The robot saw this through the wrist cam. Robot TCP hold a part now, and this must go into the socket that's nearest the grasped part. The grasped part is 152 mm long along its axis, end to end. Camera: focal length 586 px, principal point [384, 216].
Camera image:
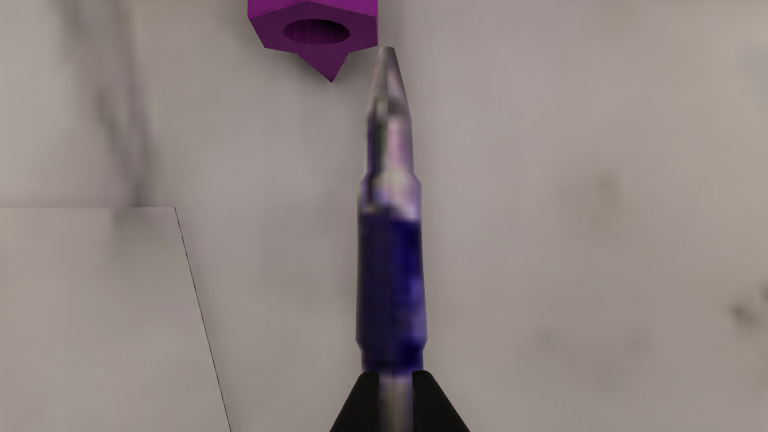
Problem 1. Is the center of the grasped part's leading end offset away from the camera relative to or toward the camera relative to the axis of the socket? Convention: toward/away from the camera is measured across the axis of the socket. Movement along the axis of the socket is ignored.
toward
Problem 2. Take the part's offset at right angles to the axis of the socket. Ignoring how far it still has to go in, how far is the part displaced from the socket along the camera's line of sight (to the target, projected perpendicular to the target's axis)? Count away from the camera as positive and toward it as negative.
-6 mm
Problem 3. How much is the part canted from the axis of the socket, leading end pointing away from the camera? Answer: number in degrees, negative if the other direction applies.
-1
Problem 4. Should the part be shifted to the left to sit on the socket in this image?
Yes
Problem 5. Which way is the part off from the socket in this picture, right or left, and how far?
Right, 14 mm
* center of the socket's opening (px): [316, 33]
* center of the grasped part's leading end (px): [386, 48]
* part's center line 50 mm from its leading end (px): [392, 313]
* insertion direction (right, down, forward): [-0.01, -0.99, 0.11]
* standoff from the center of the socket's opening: 6 mm
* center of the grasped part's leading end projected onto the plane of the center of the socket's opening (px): [386, 20]
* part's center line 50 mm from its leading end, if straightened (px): [390, 313]
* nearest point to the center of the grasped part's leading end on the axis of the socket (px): [316, 59]
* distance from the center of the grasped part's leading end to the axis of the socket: 15 mm
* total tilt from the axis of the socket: 1°
